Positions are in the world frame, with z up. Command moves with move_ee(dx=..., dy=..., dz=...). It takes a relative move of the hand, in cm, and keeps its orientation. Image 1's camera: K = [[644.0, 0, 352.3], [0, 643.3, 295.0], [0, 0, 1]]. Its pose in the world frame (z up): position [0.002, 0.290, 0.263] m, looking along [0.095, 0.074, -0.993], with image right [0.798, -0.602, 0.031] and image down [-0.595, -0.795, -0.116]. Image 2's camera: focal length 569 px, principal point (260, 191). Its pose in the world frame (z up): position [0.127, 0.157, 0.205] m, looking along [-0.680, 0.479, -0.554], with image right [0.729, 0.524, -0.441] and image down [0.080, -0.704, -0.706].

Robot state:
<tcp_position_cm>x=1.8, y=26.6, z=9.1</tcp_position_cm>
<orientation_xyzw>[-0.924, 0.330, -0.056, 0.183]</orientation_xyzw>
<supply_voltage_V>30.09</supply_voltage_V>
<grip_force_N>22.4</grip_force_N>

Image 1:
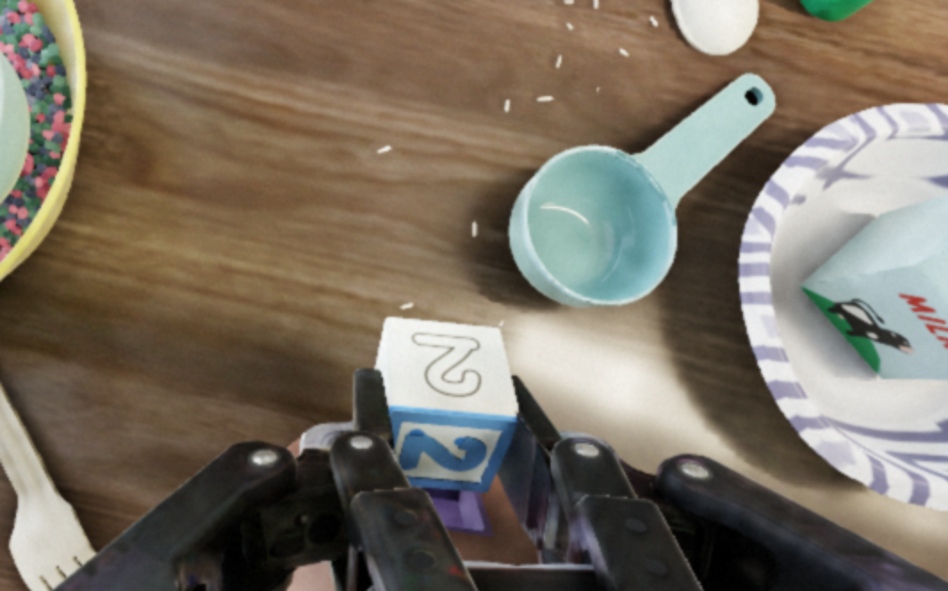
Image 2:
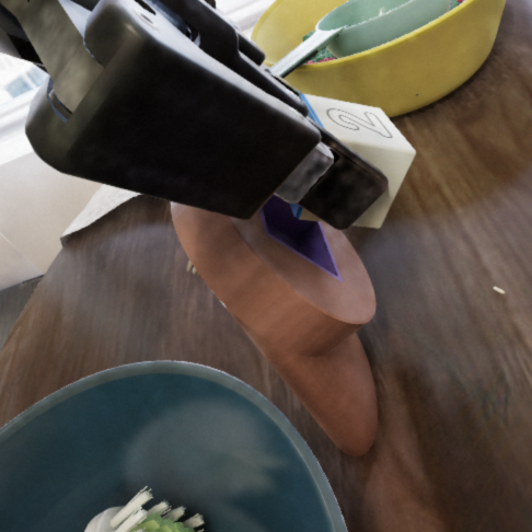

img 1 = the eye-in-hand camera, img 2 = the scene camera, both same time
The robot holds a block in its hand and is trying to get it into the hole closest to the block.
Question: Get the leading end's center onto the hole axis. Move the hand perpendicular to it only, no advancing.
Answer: move_ee(dx=0.0, dy=0.0, dz=0.0)
